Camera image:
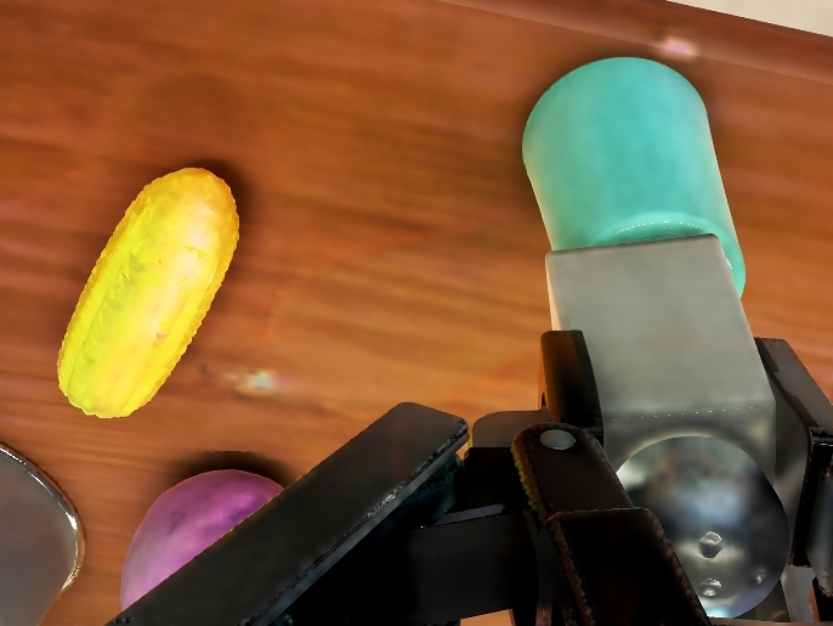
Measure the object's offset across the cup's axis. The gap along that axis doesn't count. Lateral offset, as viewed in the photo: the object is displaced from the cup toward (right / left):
Left
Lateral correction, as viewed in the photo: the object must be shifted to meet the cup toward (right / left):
Right
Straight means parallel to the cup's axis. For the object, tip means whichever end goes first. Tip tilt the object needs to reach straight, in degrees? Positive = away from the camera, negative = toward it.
-12°
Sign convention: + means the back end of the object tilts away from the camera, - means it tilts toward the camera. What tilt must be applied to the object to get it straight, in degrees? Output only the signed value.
+12
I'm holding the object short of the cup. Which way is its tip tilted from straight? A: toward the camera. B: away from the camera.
B
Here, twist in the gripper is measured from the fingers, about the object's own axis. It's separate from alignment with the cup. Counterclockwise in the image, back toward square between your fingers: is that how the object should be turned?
No
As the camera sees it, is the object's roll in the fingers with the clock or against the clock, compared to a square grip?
against the clock
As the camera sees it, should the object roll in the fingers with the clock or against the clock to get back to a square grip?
with the clock
